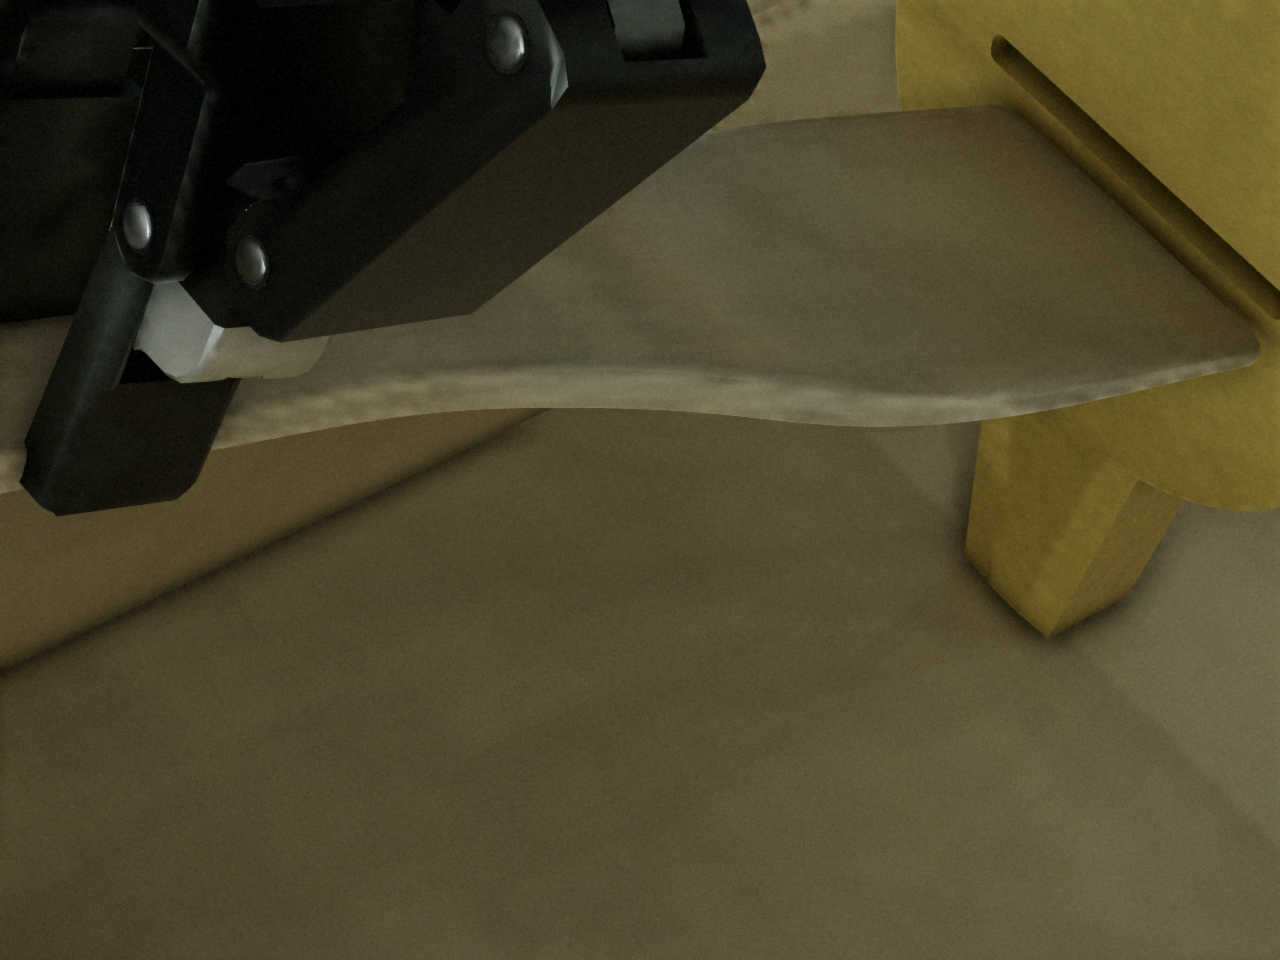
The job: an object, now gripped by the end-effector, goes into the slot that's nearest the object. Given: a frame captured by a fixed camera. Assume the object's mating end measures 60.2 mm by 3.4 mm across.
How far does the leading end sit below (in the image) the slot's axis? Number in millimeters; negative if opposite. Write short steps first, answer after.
Leading end at (1135, 228), slot at (1134, 174)
Gap along the axis ≈ 1.6 mm
Pushed straight in, it lands at (1144, 224)
Its miss has a component of 49.8 px toward the bottom of the picture
Scale that way ≈ 7.12 px/mm
Offset = 49.8 / 7.12 = 7.0 mm
=> 7.0

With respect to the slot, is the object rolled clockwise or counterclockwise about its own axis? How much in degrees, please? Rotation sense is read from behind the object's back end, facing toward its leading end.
3 degrees counterclockwise

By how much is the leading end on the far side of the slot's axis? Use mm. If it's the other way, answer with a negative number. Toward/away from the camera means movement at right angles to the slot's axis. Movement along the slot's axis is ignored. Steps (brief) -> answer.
Leading end at (1135, 228), slot at (1134, 174)
Gap along the axis ≈ 1.6 mm
Pushed straight in, it lands at (1144, 224)
Its miss has a component of 13.4 px to the far side
Scale that way ≈ 4.33 px/mm
Offset = 13.4 / 4.33 = 3.1 mm
=> 3.1

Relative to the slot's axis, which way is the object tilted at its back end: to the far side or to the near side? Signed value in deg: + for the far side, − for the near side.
-11

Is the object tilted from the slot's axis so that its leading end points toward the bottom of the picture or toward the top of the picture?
down

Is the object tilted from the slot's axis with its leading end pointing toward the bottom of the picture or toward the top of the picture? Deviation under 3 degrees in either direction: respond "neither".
down

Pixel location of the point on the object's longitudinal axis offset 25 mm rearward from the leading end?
(1010, 248)

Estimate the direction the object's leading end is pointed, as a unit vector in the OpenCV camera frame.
[0.76, -0.14, 0.64]

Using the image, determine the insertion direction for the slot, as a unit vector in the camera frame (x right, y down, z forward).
[0.78, -0.38, 0.49]

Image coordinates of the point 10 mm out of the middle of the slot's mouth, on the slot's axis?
(1082, 199)

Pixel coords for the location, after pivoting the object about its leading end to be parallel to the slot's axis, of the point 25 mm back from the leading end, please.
(1004, 292)

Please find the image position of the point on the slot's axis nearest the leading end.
(1126, 178)
